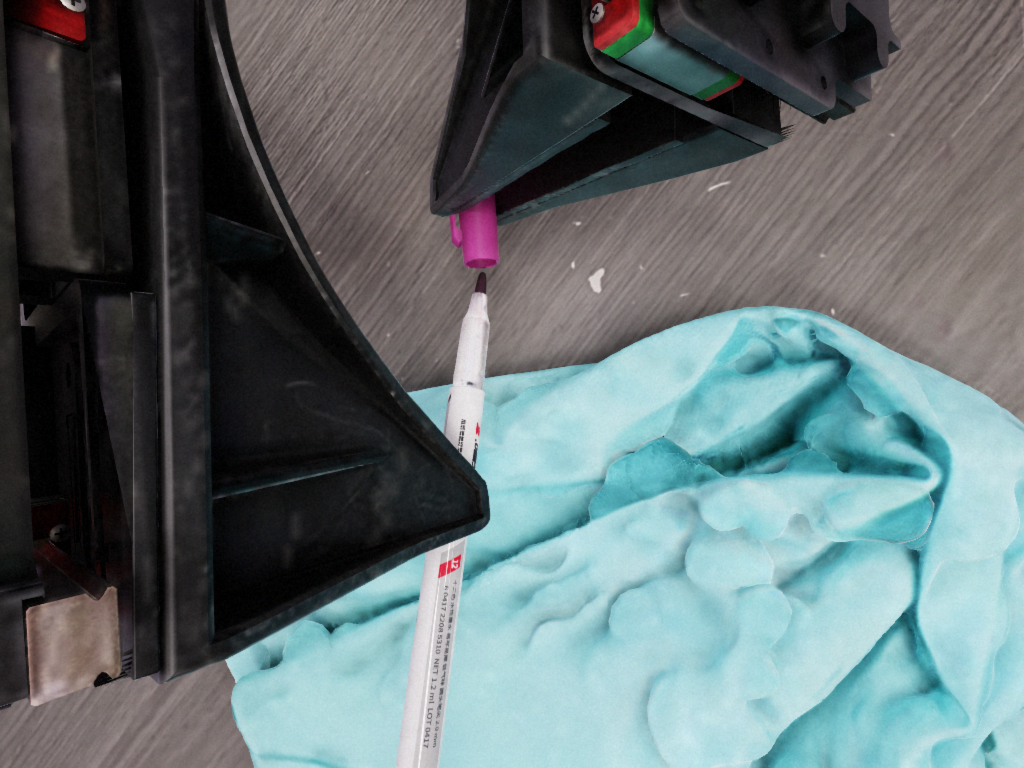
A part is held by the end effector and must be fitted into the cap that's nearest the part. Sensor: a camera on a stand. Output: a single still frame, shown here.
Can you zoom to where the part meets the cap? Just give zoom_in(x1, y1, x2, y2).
zoom_in(400, 220, 550, 370)
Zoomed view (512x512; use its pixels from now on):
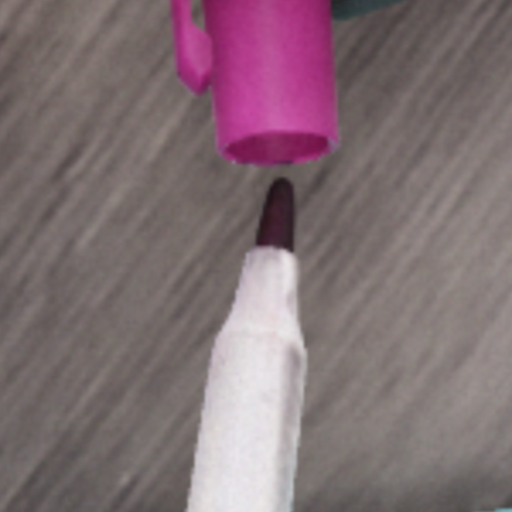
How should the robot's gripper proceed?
Swing the part's rear end 11° right and 11° farther from the camera, pivoting on its leading end. Then push it straight in.
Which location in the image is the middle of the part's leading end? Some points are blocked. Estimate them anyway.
(283, 178)
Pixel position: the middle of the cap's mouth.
(278, 149)
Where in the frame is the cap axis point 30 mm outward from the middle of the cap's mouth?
(305, 489)
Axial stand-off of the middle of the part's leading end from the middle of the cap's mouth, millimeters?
2.7 mm
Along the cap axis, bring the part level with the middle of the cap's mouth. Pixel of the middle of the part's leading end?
(280, 148)
